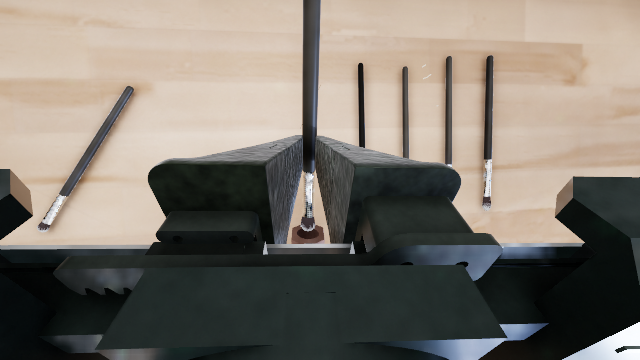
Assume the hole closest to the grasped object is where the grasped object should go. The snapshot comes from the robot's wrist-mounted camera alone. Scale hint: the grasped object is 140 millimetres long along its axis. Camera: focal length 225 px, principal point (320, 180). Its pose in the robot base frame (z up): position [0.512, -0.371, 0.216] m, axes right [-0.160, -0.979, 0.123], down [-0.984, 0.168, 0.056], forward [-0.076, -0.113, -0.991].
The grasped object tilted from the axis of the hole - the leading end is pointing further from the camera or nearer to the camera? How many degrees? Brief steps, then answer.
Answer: If it were straight, the grasped object would be seen about 50° from end-on
It's seen about 41° from end-on
Its tail end leans 50 - 41 = 9° nearer to the camera, so its leading end points further from the camera
So: Further, 9°

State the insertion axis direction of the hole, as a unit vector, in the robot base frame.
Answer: [-0.90, 0.13, -0.41]

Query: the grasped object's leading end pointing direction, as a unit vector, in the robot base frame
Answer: [-0.83, 0.11, -0.54]

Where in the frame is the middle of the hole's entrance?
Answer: (307, 233)

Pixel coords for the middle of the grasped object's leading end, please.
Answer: (308, 230)

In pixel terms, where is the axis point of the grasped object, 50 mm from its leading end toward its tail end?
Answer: (308, 173)

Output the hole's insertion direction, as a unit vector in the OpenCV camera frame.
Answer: [-0.03, 0.89, 0.46]

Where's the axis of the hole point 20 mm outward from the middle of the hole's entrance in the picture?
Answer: (308, 210)

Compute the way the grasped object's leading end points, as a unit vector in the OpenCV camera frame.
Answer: [-0.04, 0.81, 0.59]

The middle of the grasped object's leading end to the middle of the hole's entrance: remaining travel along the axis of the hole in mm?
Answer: 2.0 mm

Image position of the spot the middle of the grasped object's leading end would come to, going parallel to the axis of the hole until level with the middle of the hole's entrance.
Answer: (308, 232)

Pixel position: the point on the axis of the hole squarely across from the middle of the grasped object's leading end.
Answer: (307, 231)
